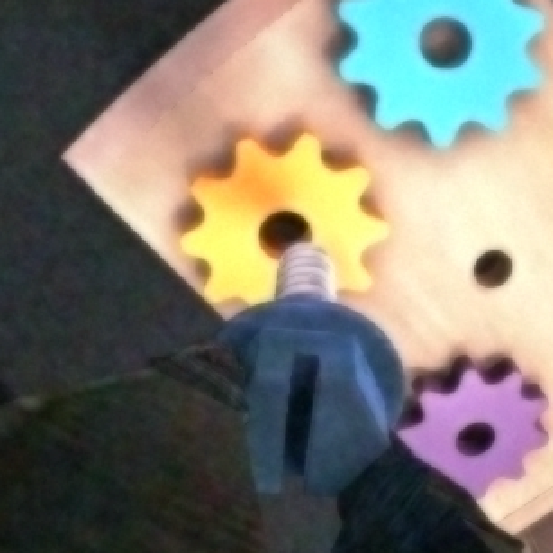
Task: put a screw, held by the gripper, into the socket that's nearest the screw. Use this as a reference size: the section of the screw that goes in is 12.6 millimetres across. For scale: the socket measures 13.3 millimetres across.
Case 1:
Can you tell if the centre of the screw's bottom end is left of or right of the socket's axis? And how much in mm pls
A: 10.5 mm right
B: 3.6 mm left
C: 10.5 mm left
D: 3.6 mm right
D
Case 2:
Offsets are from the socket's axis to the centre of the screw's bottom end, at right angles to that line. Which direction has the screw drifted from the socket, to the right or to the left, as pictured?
It has drifted to the right.
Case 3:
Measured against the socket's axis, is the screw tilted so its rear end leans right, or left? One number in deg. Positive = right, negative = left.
-6
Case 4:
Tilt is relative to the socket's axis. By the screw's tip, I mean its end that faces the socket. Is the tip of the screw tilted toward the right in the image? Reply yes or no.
yes
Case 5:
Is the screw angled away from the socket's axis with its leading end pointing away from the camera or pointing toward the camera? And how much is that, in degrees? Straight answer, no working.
4° toward
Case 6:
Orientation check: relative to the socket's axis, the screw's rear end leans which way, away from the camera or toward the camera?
Away
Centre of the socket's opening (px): (284,236)
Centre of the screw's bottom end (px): (304,262)
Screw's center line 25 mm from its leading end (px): (301,319)
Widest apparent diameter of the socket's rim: 53 px
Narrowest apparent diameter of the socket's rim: 50 px
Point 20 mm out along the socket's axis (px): (288,263)
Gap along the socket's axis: 19.5 mm
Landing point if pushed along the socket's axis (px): (299,236)
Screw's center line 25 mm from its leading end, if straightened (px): (313,308)
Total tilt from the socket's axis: 8°
